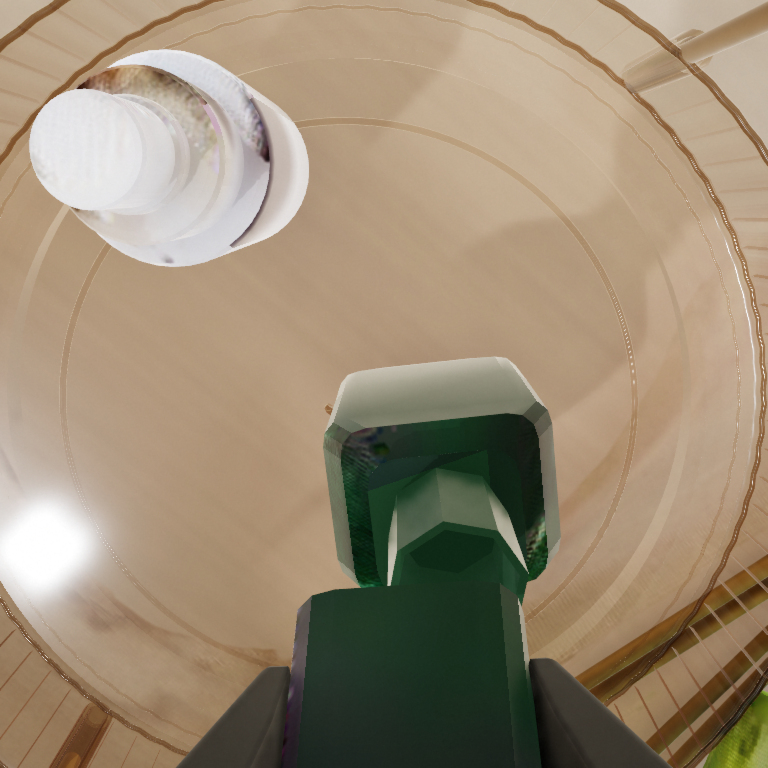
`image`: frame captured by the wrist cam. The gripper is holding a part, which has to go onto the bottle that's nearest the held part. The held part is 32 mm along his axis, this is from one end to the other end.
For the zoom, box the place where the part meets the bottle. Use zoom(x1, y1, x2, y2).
zoom(170, 348, 590, 768)
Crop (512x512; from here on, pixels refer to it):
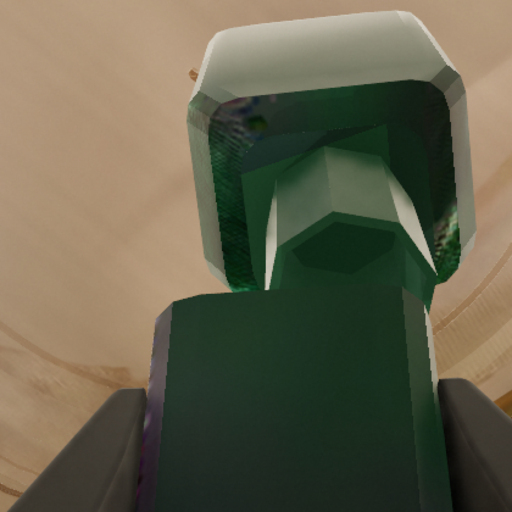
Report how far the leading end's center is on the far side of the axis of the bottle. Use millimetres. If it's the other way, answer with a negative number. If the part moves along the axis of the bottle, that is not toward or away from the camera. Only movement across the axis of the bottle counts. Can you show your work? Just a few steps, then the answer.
Leading end at (297, 392), bottle at (350, 292)
Gap along the axis ≈ 28.8 mm
Pushed straight on, it lands at (293, 283)
Its miss has a component of 14.1 px towards the camera
Scale that way ≈ 6.83 px/mm
Offset = 14.1 / 6.83 = 2.1 mm
=> -2.1
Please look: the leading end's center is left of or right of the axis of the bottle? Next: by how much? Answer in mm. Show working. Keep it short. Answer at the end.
Leading end at (297, 392), bottle at (350, 292)
Gap along the axis ≈ 28.8 mm
Pushed straight on, it lands at (293, 283)
Its miss has a component of 56.2 px left
Scale that way ≈ 7.33 px/mm
Offset = 56.2 / 7.33 = 7.7 mm
=> Left, 7.7 mm
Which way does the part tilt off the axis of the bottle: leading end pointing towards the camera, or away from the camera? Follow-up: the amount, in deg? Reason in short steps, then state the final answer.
If it were straight, the part would be seen about 29° from end-on
It's seen about 44° from end-on
Its rear end leans 44 - 29 = 15° away from the camera, so its leading end points towards the camera
=> Towards, 15°
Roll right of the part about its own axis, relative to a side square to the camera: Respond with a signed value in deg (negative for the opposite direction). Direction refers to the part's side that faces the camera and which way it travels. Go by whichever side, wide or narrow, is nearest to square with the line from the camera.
-5
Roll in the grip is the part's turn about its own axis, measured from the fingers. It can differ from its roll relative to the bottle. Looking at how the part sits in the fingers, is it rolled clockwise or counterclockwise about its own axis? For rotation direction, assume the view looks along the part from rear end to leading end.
Counterclockwise
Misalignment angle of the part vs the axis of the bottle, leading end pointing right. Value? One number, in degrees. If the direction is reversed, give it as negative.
2
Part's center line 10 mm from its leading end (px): (298, 462)
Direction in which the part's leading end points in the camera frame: [0.02, -0.44, 0.90]
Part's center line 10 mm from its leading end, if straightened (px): (299, 442)
